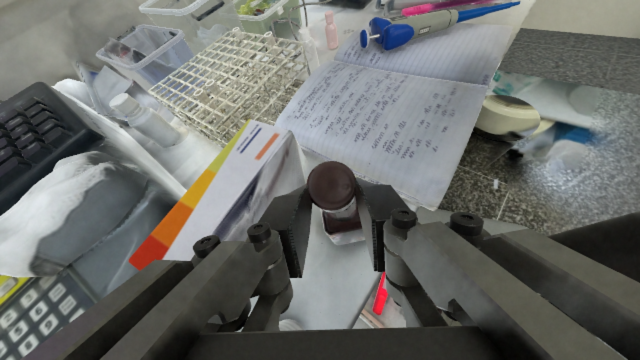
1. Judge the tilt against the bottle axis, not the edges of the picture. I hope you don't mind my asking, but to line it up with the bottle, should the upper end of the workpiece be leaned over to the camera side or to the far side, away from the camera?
Far side

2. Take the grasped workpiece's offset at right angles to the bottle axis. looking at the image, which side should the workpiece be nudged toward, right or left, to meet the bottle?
right

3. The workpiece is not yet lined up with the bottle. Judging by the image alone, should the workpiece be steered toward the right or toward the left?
Toward the right

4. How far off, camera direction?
5.5 mm too close to the camera.

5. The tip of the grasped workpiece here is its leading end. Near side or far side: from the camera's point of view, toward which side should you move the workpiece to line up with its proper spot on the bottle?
Far side
